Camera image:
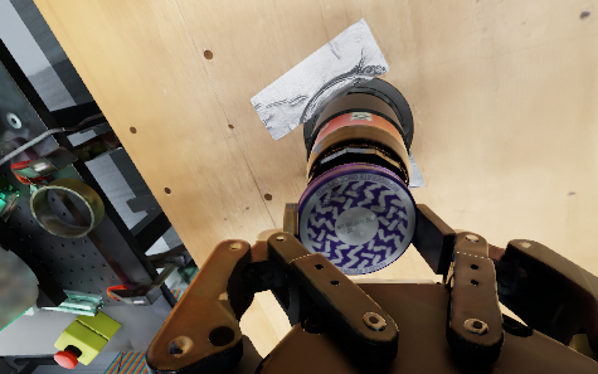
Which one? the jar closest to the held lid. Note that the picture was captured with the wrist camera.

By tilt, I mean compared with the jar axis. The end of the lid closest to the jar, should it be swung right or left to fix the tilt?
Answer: It should be swung right.
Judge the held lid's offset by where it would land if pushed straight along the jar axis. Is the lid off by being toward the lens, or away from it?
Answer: Away from the lens, 5.7 mm.
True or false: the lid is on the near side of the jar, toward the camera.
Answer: False
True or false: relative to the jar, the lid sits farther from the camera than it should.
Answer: True
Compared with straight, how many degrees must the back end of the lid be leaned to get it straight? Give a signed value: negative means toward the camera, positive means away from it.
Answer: +5°
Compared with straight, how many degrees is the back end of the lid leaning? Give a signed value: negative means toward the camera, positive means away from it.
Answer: -5°
